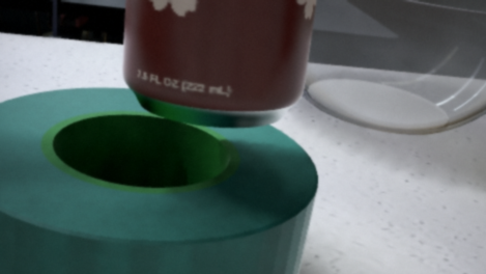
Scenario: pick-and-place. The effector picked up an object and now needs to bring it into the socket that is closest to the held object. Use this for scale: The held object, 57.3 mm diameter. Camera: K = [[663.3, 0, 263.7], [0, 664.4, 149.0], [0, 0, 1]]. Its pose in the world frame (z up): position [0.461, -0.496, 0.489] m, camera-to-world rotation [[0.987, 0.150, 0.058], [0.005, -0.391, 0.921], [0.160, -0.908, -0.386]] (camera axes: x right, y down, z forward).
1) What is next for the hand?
Tilt the object's top 2 degrees right and 5 degrees closer to the camera, pivoting on its bottom. Shift the object 20.4 mm left and 4.5 mm farther from the camera. Then push it straight in.
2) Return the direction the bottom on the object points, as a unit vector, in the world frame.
[0.05, -0.09, -1.00]
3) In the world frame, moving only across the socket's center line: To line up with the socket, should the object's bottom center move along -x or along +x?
-x
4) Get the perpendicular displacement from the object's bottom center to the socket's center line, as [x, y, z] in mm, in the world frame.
[-20.7, 2.8, 0.0]
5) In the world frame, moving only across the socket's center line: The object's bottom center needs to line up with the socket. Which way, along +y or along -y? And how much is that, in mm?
2.8 mm +y
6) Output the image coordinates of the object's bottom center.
(211, 107)
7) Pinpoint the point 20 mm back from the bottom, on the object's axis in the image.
(217, 45)
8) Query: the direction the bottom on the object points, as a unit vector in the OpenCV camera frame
[-0.12, 0.94, 0.31]
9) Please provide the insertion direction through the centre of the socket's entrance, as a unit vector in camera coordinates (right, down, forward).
[-0.16, 0.91, 0.39]
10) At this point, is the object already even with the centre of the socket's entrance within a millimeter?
No
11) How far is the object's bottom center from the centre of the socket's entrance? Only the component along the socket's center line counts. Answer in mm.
18.6 mm
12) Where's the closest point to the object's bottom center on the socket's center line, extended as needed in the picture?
(148, 94)
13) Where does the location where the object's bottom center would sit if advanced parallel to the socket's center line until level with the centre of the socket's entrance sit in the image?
(204, 159)
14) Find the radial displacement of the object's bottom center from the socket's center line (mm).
20.9
